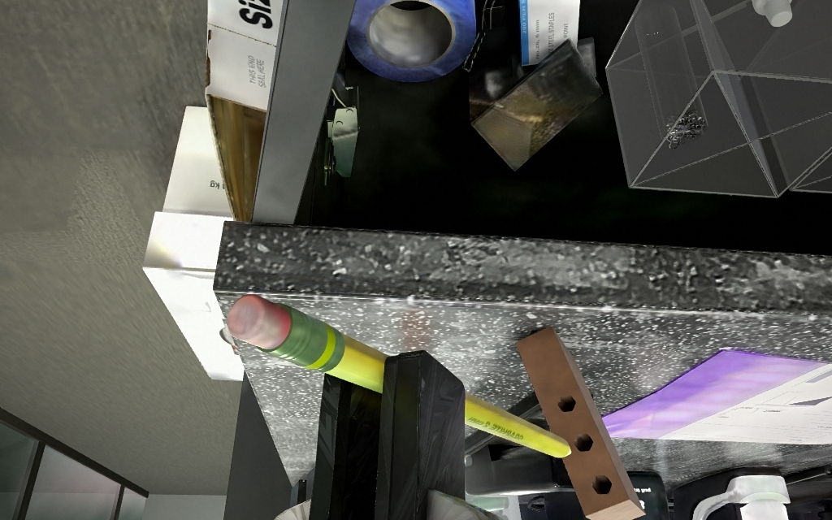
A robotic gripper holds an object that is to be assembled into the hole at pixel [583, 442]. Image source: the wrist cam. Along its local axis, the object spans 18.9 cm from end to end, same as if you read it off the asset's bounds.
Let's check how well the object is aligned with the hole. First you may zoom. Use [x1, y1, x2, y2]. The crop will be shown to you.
[520, 400, 630, 510]
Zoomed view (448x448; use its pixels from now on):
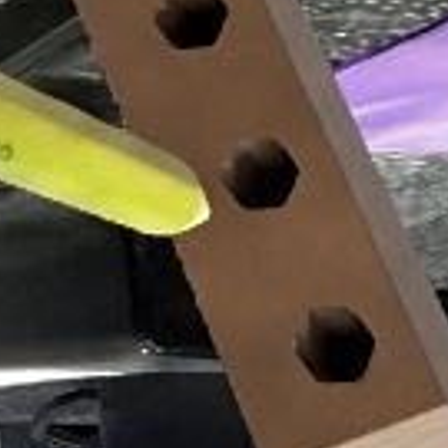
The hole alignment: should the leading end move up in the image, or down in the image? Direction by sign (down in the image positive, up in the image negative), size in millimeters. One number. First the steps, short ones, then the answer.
Leading end at (209, 214), hole at (259, 173)
Gap along the axis ≈ 23.8 mm
Pushed straight in, it lands at (259, 258)
Its miss has a component of 84.7 px down in the image
Scale that way ≈ 9.9 px/mm
Offset = 84.7 / 9.9 = 8.6 mm
Answer: -8.6
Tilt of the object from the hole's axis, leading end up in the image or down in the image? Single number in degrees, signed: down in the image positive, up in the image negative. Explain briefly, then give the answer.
Leading end at (209, 214)
50 mm back along its center line: (52, 148)
If it were straight, that would be at (72, 95)
The difference has a component of 50.0 px down in the image
At about 12.59 px/mm, that's 50.0 / 12.59 = 4.0 mm
Its rear end leans asin(4.0 / 50) = 5° that way, so its leading end points up in the image
Answer: -5
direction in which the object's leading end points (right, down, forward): [0.45, 0.36, 0.82]
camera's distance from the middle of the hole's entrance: 28.8 cm
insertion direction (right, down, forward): [0.42, 0.44, 0.80]
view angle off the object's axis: 15 deg
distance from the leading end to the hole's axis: 8.6 mm
